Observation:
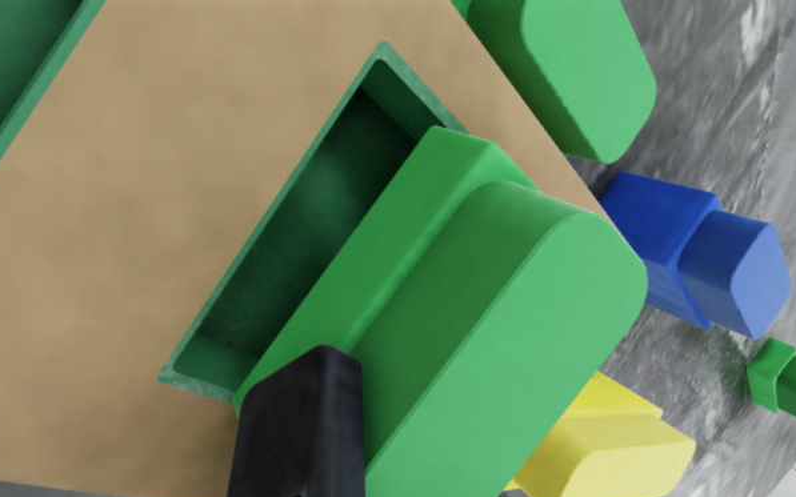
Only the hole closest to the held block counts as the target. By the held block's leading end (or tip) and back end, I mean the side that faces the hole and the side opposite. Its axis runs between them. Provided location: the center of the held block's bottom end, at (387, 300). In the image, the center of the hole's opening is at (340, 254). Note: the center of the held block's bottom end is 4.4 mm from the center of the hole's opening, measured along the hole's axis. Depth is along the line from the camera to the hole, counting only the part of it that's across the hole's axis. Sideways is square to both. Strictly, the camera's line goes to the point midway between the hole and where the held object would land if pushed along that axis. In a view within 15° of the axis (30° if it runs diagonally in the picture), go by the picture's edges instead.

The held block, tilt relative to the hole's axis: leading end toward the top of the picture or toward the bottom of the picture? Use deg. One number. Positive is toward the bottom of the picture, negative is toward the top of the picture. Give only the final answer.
-5
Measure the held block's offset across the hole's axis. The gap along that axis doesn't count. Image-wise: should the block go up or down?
Up
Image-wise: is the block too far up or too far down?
Too far down
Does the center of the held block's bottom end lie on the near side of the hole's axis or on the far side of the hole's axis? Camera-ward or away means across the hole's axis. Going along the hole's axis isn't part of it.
far side
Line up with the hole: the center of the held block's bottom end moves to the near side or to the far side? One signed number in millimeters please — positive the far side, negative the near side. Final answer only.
-12.7
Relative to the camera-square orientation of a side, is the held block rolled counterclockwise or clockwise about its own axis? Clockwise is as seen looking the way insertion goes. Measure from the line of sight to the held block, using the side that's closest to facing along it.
counterclockwise
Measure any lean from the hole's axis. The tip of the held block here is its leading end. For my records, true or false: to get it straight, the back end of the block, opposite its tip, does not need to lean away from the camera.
False
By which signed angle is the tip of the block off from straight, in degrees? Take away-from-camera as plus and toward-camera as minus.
+5°
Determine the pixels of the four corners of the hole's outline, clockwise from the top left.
(379, 55), (479, 161), (309, 415), (169, 370)
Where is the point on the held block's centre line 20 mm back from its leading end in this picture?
(439, 353)
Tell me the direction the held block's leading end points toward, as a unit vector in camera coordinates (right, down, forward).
[-0.42, -0.38, 0.82]
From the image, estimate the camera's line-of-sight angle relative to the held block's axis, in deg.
37°
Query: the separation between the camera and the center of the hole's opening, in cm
9.6 cm
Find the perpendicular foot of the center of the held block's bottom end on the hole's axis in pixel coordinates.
(351, 263)
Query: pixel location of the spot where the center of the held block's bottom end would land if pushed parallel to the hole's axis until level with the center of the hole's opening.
(376, 292)
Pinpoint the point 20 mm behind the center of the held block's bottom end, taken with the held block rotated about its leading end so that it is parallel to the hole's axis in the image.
(451, 349)
